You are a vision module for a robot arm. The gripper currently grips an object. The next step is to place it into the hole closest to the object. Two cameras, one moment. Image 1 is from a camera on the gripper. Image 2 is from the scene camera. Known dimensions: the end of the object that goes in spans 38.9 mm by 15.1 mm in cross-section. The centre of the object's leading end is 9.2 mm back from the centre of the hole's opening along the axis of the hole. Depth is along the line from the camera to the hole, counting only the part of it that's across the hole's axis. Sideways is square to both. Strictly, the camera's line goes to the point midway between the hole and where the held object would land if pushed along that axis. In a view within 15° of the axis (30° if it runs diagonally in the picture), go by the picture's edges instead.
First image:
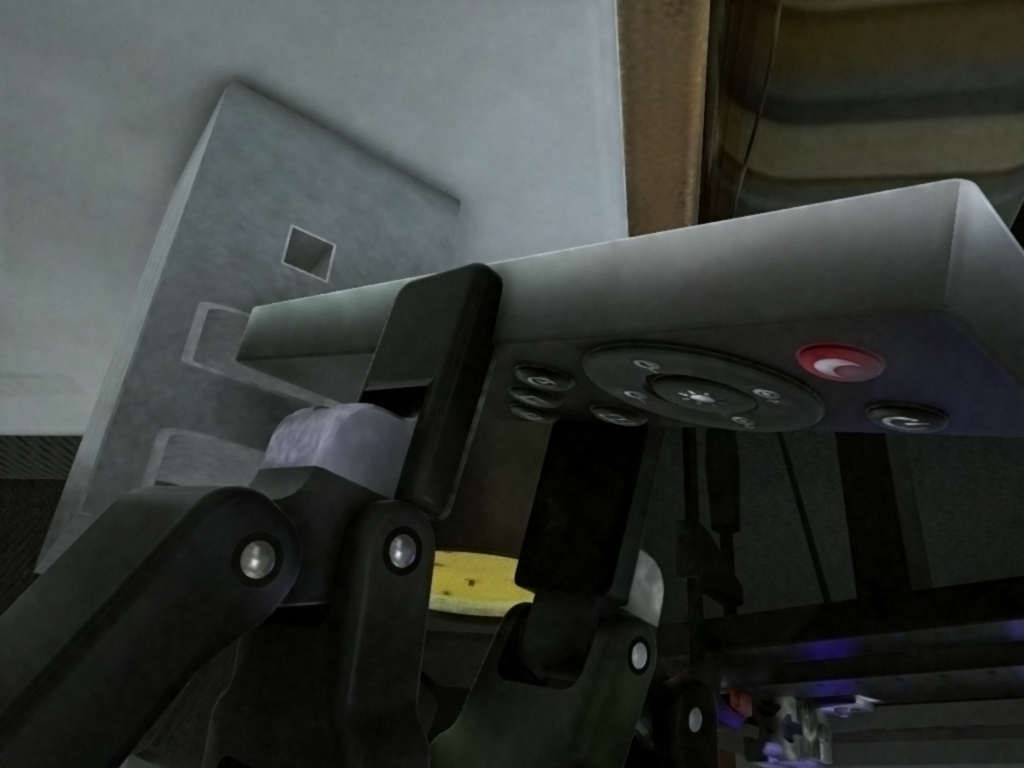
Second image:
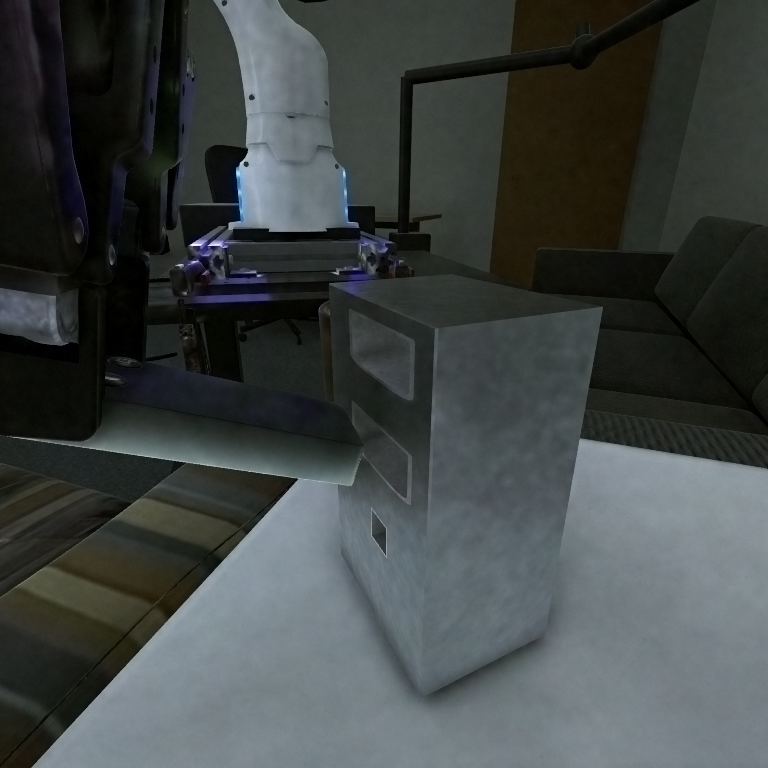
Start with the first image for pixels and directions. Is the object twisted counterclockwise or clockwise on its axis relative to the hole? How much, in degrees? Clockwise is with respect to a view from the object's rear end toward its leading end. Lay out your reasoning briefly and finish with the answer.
Across its leading end, its midline runs from x=306, y=390 to x=324, y=332
Matched to the hole, that would run from x=305, y=389 to x=326, y=332
So it's rolled about 2° counterclockwise
Answer: counterclockwise, 2°
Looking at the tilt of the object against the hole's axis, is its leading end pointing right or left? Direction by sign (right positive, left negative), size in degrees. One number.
-18
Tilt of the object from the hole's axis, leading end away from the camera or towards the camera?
away
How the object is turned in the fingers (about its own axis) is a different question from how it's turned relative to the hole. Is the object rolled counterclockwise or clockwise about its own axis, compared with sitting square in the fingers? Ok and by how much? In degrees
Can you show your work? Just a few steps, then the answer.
Across its leading end, its midline runs from x=306, y=390 to x=324, y=332
Square in the fingers, that would run from x=303, y=388 to x=327, y=333
So it's rolled about 6° counterclockwise
Answer: counterclockwise, 6°
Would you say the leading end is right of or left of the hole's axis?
right
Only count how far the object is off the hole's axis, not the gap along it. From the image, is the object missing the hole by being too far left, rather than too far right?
No
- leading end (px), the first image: x=315, y=361
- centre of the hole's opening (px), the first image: x=283, y=361
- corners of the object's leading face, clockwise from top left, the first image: x=253, y=300, x=388, y=360, x=372, y=415, x=231, y=361
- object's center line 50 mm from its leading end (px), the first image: x=441, y=353
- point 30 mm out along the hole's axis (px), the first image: x=334, y=306
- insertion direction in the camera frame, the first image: [-0.58, 0.38, 0.72]
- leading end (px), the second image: x=346, y=442
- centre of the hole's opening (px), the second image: x=378, y=449
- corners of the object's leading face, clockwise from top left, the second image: x=341, y=403, x=366, y=446, x=352, y=491, x=331, y=440
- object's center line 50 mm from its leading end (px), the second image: x=186, y=414
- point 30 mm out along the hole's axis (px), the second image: x=289, y=471
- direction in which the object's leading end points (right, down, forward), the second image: [0.92, 0.21, 0.34]
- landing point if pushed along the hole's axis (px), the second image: x=371, y=437
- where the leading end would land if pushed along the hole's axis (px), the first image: x=300, y=375
